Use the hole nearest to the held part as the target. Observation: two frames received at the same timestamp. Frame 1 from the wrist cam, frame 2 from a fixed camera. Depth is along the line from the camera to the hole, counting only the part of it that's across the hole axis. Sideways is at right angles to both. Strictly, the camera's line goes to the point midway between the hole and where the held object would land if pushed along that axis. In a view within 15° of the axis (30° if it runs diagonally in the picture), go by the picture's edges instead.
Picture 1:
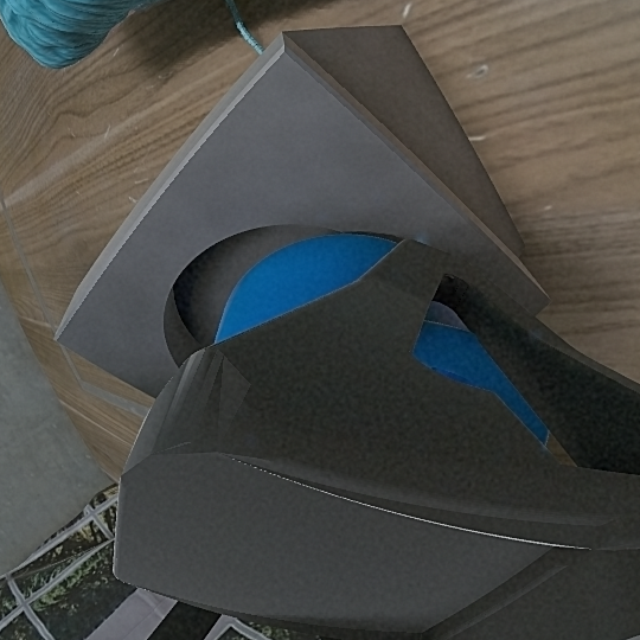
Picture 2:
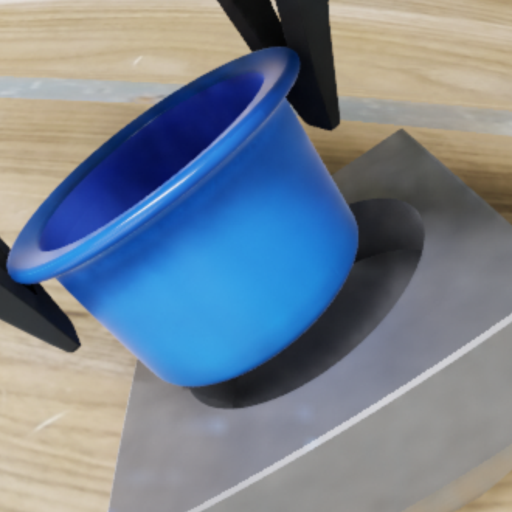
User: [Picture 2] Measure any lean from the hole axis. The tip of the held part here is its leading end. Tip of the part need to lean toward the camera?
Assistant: Yes
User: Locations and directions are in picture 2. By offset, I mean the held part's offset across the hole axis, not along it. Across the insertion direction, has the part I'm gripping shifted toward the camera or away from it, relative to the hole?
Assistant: It has shifted away from the camera.
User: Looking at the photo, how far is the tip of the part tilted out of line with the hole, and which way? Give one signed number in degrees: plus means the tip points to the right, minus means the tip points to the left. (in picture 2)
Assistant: -1.5°
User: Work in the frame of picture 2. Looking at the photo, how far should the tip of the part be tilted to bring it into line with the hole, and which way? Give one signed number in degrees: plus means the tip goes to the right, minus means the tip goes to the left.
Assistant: 1.5°
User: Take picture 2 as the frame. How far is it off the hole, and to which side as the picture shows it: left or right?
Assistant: 8.3 mm to the left
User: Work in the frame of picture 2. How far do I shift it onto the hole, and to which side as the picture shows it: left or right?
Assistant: 8.3 mm to the right
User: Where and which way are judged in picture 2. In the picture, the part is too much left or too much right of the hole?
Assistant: Too much left
